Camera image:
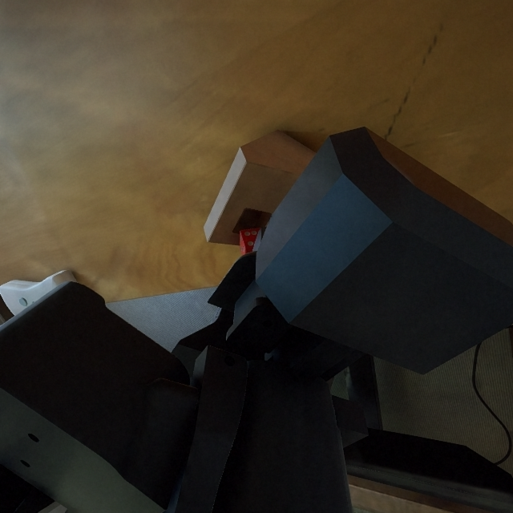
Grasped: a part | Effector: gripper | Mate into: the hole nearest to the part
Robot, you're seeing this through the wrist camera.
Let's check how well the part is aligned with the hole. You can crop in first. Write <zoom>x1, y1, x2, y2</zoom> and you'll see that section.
<zoom>200, 190, 300, 290</zoom>
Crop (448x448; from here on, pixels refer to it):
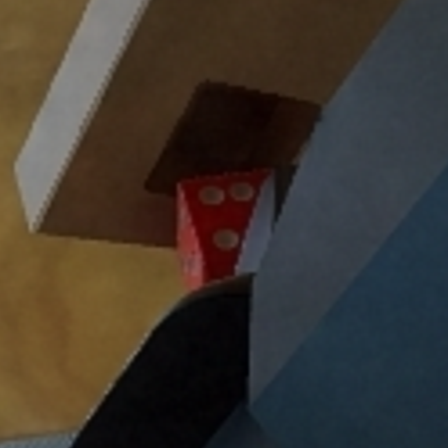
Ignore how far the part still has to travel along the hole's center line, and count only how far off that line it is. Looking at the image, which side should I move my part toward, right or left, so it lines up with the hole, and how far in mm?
Right, 3 mm
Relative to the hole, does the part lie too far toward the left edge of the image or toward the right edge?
It lies too far toward the left edge.
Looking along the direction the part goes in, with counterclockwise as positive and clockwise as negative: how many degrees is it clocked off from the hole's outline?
24°
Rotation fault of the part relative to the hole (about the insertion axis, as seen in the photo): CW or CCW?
CCW
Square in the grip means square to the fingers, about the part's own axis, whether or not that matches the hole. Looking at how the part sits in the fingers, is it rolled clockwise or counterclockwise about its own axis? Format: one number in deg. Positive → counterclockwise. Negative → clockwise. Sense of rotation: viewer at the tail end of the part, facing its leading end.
+29
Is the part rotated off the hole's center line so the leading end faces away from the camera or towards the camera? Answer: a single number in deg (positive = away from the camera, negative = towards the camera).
+2
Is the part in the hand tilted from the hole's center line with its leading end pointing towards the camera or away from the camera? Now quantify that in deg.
2° away
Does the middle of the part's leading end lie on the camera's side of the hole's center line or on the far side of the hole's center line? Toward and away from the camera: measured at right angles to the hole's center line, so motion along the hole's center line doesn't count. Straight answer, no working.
far side
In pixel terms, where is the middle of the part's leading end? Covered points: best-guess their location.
(233, 214)
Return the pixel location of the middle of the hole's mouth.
(233, 148)
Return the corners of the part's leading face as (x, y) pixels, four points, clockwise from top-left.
(176, 178), (292, 161), (286, 246), (177, 264)
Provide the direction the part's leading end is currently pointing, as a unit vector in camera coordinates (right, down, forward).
[-0.24, -0.74, 0.63]
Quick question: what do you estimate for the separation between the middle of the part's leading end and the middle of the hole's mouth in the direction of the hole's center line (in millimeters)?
2
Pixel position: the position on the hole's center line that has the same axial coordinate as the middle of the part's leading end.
(237, 159)
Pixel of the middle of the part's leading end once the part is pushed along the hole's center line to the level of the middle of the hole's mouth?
(229, 203)
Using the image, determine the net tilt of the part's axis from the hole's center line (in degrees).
2
